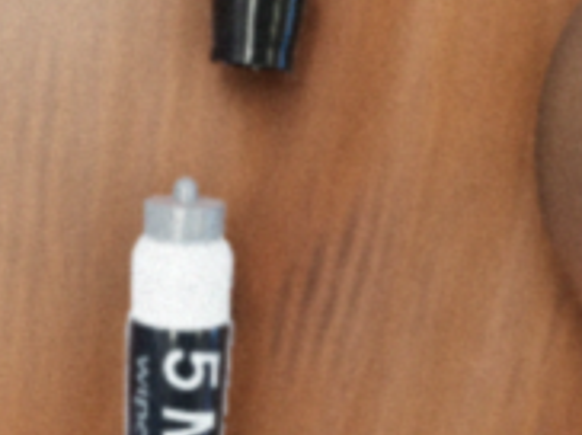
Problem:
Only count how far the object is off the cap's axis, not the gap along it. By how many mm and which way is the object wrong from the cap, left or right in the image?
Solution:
8.7 mm left
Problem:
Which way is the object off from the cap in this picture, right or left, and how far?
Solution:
Left, 8.7 mm
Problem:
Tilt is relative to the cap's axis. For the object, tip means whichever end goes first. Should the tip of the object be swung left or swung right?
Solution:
It should be swung right.
